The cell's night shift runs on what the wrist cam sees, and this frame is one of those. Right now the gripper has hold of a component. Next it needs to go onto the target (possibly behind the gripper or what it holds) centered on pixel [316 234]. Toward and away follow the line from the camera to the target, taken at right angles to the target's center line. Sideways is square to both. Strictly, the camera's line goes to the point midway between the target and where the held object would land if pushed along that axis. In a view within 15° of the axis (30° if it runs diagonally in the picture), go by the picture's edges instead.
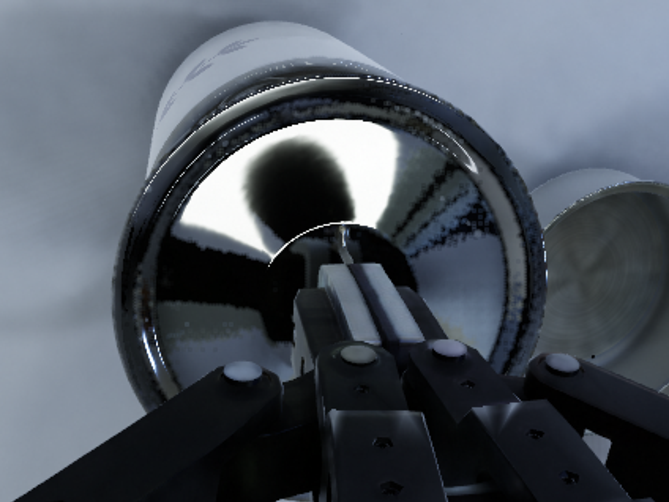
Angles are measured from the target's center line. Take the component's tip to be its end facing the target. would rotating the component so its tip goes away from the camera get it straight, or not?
no
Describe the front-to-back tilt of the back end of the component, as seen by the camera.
Leaning toward the camera
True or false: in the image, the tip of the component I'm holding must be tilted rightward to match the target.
True
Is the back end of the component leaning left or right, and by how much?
Right, 3.7°
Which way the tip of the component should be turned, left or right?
It should be turned to the right.
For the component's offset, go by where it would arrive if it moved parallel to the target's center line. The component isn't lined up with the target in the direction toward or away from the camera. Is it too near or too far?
Too far
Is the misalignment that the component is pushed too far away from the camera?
Yes
